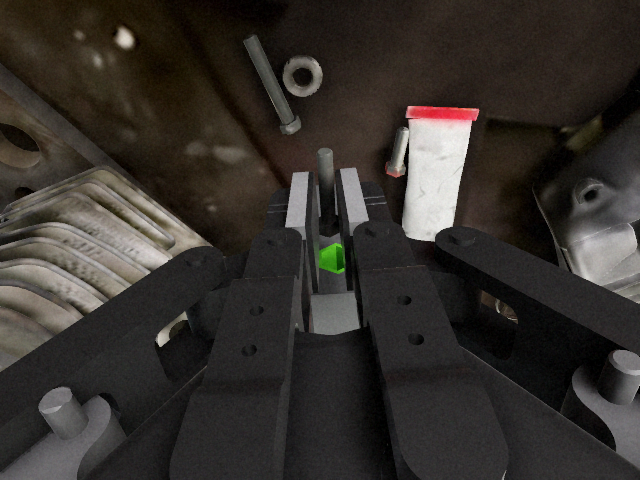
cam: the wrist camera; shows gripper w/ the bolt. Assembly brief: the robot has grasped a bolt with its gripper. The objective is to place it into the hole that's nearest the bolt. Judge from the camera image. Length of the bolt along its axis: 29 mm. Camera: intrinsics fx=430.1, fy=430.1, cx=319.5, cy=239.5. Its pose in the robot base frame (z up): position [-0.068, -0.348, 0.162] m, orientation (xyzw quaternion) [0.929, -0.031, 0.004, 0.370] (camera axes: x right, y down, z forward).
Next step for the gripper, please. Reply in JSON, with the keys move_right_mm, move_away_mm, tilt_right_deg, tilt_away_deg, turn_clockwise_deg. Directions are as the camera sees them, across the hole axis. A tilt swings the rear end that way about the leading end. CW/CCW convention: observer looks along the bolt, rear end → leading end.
{"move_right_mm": 2.3, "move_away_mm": 4.0, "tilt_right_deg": 1, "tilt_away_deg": -6, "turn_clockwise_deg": 0}
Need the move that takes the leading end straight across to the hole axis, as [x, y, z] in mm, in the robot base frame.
[2.4, 0.0, -3.9]
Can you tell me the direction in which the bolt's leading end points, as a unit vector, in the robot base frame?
[0.02, -0.99, 0.11]
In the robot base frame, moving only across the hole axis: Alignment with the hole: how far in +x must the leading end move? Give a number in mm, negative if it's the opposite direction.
2
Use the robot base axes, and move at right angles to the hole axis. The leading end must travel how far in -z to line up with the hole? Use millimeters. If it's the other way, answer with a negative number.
4
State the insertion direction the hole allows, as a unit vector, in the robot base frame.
[0.00, -1.00, 0.00]
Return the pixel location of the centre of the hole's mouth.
(336, 257)
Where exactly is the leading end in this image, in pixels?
(329, 230)
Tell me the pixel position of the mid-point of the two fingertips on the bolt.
(327, 206)
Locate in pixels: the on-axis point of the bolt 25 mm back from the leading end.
(324, 165)
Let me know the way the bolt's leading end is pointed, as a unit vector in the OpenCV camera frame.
[0.07, 0.79, 0.61]
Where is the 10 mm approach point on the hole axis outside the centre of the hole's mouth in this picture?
(336, 238)
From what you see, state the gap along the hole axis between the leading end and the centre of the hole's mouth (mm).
18 mm
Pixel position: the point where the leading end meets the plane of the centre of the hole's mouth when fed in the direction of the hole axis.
(331, 265)
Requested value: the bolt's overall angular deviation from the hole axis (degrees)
6 deg
